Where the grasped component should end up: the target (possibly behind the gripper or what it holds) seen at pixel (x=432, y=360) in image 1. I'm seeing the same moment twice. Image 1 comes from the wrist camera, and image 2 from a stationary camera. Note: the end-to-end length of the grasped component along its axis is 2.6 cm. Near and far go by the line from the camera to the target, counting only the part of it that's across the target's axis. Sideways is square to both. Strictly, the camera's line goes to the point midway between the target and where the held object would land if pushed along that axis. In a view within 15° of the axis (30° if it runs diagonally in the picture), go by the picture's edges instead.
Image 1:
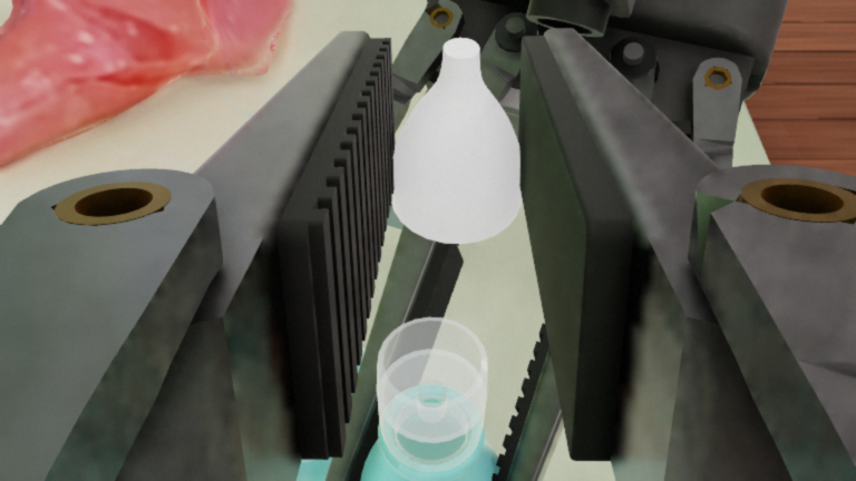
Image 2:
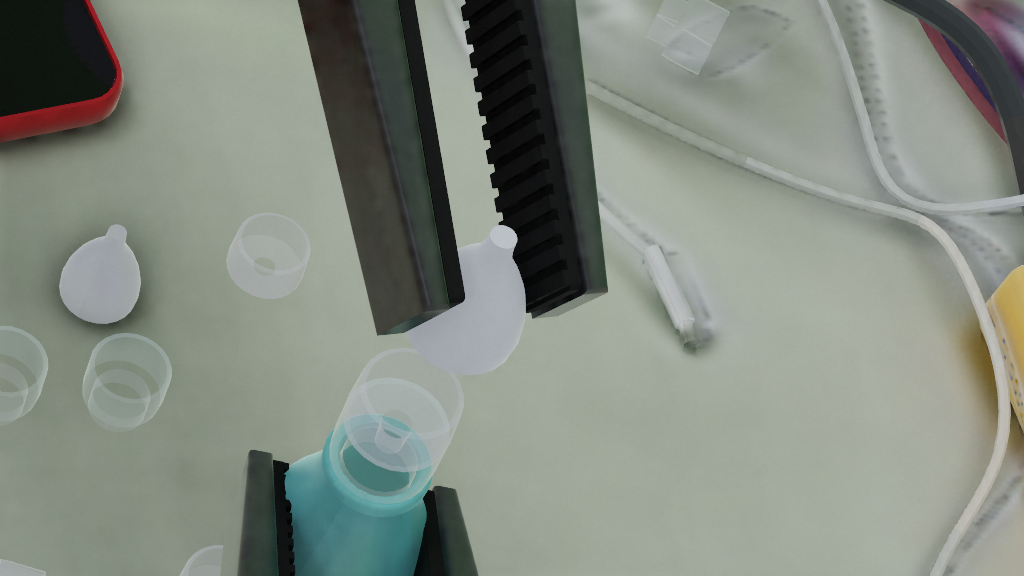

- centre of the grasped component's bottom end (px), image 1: (455,196)
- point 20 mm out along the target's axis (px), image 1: (432,286)
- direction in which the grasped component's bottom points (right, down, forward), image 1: [0.00, 0.67, 0.74]
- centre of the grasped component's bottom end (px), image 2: (459,326)
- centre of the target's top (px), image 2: (412,391)
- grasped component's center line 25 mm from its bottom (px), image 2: (501,240)
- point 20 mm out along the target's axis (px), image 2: (443,330)
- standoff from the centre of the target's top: 32.8 mm
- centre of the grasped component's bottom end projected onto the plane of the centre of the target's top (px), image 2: (407,428)
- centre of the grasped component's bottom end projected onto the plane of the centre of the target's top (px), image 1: (451,327)
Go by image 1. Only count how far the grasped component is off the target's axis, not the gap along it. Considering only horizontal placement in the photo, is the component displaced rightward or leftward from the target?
It's displaced rightward.
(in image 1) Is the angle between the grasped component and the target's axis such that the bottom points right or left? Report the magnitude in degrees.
0 deg
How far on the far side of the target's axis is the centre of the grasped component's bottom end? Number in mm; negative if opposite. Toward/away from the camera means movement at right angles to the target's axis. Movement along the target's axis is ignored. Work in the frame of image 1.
7.1
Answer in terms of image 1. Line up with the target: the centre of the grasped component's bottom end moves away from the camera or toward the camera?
toward
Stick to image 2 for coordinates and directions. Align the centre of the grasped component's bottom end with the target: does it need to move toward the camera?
no
